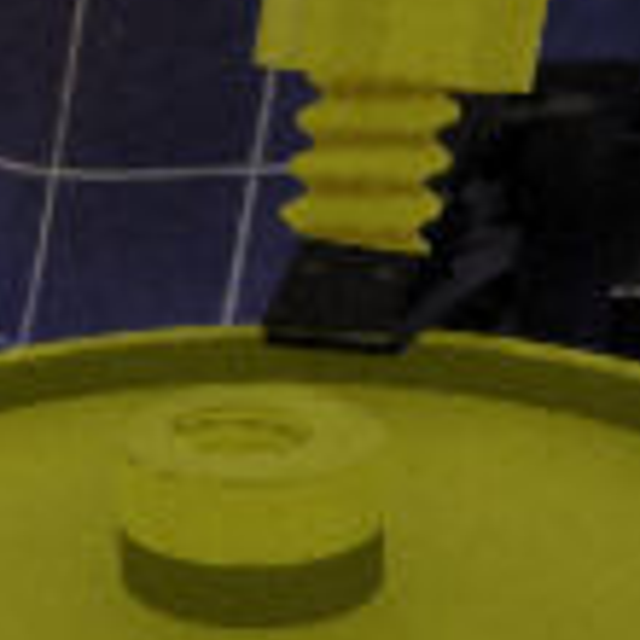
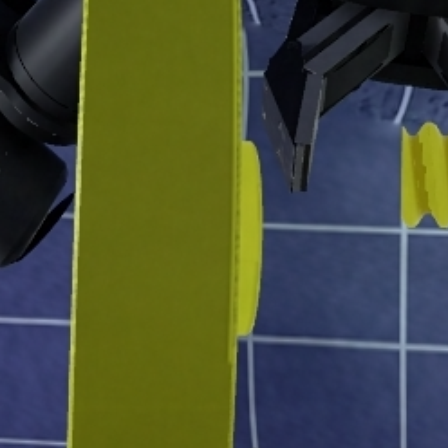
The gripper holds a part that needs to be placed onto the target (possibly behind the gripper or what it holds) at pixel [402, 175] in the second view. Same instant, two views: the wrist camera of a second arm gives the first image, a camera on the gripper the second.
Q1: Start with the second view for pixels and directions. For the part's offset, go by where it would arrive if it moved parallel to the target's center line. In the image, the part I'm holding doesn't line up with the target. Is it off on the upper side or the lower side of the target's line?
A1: lower
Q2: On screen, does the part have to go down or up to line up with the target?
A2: Up
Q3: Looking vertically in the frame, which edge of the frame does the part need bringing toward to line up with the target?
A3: The top edge
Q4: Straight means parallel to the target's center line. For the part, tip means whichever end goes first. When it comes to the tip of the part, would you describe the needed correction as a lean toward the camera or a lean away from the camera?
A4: Toward
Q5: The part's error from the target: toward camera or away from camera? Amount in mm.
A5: Away from camera, 2 mm.
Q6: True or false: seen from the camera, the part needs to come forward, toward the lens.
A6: True
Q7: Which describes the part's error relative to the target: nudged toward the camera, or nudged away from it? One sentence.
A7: It's nudged away from the camera.
